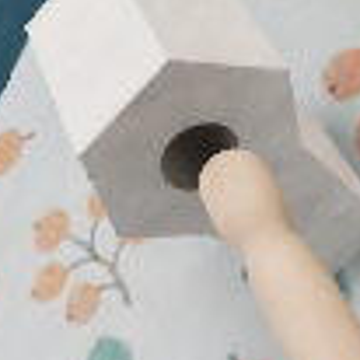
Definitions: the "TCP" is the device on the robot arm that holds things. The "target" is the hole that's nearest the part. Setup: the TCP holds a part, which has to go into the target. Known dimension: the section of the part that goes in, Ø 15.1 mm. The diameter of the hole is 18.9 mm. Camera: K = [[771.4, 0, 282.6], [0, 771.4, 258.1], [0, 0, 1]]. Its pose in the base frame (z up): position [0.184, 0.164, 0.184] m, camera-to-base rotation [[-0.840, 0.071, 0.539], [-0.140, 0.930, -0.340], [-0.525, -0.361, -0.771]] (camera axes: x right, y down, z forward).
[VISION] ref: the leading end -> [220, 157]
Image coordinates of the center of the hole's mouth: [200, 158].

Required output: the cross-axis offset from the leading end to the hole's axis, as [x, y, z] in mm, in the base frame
[4.5, 3.5, -6.1]
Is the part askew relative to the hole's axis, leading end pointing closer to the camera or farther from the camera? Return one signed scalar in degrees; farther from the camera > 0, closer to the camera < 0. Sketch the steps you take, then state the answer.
Leading end at [220, 157]
30 mm back along its center line: [286, 276]
If it were straight, that would be at [278, 257]
The difference has a component of 24.9 px farther from the camera
At about 3.14 px/mm, that's 24.9 / 3.14 = 7.9 mm
Its back end leans asin(7.9 / 30) = 15° that way, so its leading end points closer to the camera
Answer: -15
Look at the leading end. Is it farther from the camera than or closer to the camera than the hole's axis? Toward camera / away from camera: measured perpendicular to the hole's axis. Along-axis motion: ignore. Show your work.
Leading end at [220, 157], hole at [200, 158]
Gap along the axis ≈ 10.6 mm
Pushed straight in, it lands at [202, 127]
Its miss has a component of 25.6 px closer to the camera
Scale that way ≈ 3.4 px/mm
Offset = 25.6 / 3.4 = 7.5 mm
Answer: closer
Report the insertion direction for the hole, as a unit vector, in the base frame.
[0.61, -0.79, 0.00]
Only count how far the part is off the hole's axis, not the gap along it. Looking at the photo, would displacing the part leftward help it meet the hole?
Yes
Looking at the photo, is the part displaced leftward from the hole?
No
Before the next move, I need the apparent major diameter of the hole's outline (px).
85 px
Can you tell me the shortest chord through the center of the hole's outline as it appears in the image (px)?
62 px
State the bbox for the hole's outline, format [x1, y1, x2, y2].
[159, 122, 239, 190]
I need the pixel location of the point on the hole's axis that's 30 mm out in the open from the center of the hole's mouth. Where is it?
[251, 250]
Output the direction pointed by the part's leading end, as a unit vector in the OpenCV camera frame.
[-0.46, -0.81, 0.37]
